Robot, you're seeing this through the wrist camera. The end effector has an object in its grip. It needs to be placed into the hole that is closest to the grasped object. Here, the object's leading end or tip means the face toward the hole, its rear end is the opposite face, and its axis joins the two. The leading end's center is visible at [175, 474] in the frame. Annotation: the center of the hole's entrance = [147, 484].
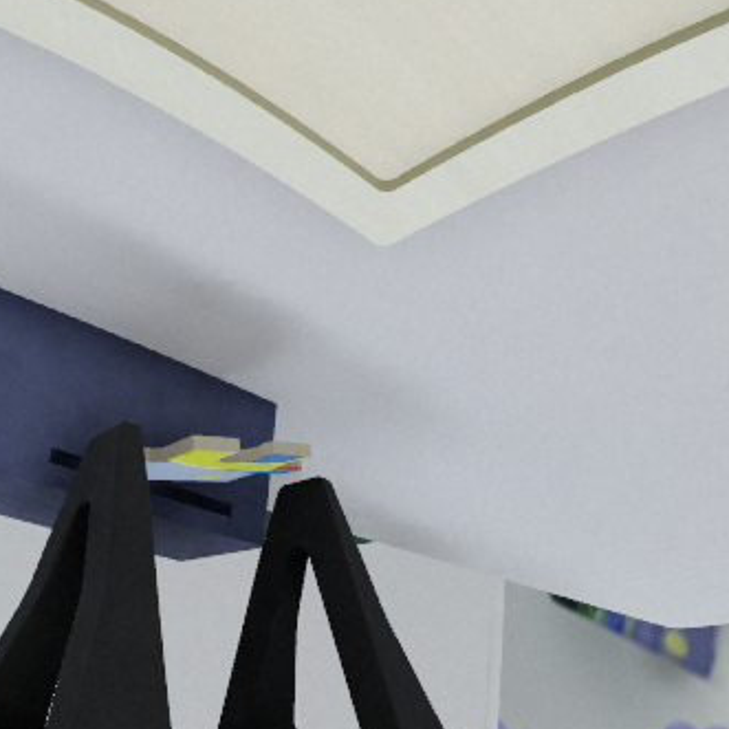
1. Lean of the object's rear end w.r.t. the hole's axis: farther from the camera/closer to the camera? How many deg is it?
0°

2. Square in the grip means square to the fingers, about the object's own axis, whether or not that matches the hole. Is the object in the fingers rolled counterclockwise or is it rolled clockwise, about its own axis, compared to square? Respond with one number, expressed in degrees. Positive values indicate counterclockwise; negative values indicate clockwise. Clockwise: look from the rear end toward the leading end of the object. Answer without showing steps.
11

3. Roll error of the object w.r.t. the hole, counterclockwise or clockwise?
counterclockwise

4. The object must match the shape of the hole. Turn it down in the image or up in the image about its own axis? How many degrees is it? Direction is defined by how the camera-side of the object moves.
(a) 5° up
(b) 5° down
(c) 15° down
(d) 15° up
d

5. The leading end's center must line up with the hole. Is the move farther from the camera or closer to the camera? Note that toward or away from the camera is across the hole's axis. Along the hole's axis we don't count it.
closer

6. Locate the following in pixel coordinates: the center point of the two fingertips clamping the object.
[218, 458]

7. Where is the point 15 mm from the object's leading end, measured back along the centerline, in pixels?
[214, 460]

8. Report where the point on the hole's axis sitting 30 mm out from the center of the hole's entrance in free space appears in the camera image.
[225, 455]

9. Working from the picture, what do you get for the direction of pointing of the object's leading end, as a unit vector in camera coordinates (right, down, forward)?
[-0.64, 0.16, 0.75]

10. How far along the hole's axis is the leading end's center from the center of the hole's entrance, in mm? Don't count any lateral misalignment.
6.5 mm

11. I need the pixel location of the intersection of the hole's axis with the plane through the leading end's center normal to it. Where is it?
[161, 479]

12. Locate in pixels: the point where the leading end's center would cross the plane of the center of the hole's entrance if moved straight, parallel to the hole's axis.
[160, 480]
